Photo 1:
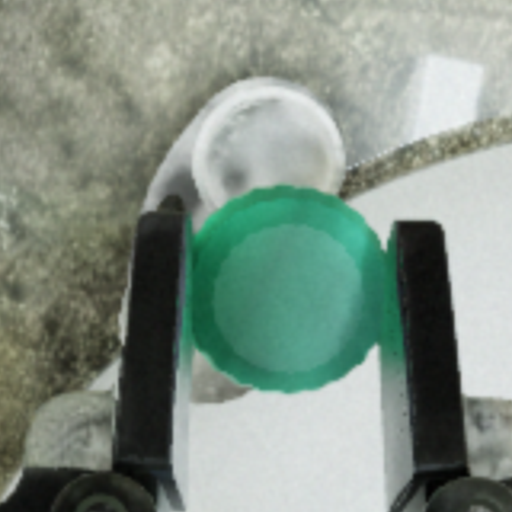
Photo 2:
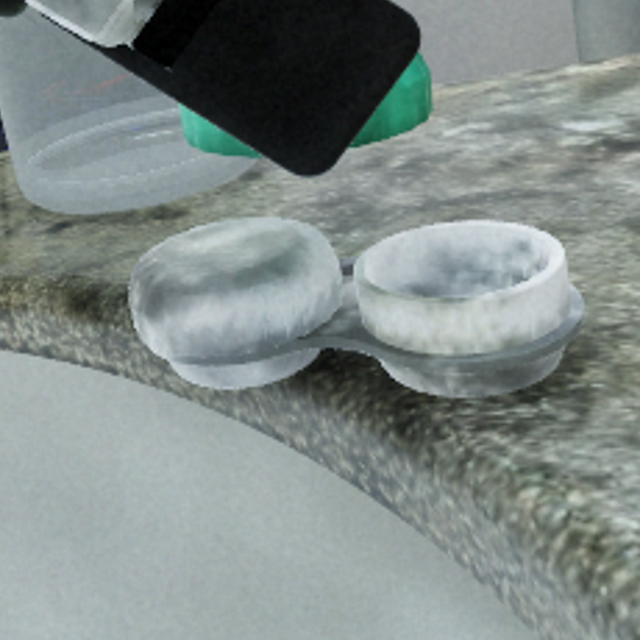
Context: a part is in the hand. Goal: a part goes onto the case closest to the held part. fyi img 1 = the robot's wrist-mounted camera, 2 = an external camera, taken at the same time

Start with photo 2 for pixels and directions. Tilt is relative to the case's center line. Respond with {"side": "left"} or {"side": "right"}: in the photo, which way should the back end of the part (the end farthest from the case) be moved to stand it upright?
{"side": "left"}
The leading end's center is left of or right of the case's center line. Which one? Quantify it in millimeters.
Left, 16.1 mm
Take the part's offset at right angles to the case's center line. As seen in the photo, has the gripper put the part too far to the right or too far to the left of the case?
It has put it too far to the left.
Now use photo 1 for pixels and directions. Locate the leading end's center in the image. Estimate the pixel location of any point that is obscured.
(284, 285)
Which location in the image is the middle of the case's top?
(268, 162)
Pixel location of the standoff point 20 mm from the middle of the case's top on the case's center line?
(274, 177)
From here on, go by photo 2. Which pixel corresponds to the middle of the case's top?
(454, 257)
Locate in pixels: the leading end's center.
(305, 122)
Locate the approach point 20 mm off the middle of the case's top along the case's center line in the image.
(433, 116)
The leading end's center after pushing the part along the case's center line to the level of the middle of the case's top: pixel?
(334, 282)
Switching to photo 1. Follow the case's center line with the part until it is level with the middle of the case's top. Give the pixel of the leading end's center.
(276, 253)
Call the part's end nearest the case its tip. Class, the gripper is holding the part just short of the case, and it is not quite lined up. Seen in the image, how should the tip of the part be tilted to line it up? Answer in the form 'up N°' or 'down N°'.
up 3°
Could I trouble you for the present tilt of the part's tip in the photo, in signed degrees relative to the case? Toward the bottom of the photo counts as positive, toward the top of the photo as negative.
+3°
